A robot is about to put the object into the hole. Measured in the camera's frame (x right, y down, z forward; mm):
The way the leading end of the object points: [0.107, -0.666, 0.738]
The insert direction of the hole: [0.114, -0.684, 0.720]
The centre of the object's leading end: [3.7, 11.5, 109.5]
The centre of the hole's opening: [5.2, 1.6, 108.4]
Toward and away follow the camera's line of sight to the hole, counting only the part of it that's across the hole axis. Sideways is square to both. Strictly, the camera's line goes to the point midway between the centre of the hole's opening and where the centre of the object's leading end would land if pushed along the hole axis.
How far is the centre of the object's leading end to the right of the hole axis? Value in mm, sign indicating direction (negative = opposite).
-0.4
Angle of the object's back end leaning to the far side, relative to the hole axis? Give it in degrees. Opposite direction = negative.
-1
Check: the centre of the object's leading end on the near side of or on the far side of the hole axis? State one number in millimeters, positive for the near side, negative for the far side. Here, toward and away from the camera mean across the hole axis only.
-8.0
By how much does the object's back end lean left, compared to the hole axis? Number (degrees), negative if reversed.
0
